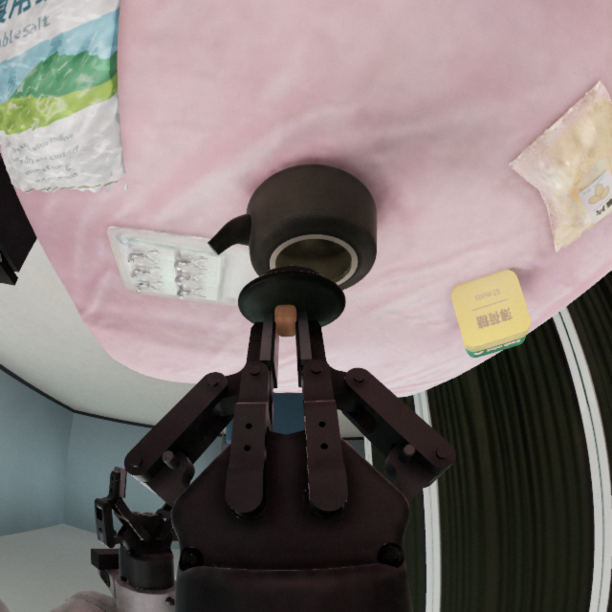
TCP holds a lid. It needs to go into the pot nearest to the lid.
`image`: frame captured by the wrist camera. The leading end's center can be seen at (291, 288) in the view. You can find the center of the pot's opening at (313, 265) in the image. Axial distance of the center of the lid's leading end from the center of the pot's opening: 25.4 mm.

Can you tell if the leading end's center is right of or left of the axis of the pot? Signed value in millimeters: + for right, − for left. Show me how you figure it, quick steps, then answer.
Leading end at (291, 288), pot at (313, 265)
Gap along the axis ≈ 25.4 mm
Pushed straight in, it lands at (292, 255)
Its miss has a component of 21.7 px left
Scale that way ≈ 1.56 px/mm
Offset = 21.7 / 1.56 = 13.9 mm
So: -13.9
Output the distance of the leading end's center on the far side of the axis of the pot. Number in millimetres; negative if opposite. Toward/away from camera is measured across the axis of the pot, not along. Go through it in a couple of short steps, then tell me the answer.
Leading end at (291, 288), pot at (313, 265)
Gap along the axis ≈ 25.4 mm
Pushed straight in, it lands at (292, 255)
Its miss has a component of 10.9 px toward the camera
Scale that way ≈ 1.0 px/mm
Offset = 10.9 / 1.0 = 10.9 mm
So: -10.9
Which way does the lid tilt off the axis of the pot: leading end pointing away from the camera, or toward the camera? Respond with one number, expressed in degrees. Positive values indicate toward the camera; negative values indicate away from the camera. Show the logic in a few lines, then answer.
If it were straight, the lid would be seen about 55° from end-on
It's seen about 55° from end-on
Its back end leans 55 - 55 = 0°
So: 0
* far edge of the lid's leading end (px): (293, 307)
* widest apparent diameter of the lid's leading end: 72 px
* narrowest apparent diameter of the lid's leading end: 42 px
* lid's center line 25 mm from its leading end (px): (291, 326)
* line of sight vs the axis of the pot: 51°
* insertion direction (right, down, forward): [-0.02, -0.85, 0.52]
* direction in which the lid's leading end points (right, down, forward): [-0.03, -0.85, 0.53]
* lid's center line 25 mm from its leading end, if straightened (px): (291, 326)
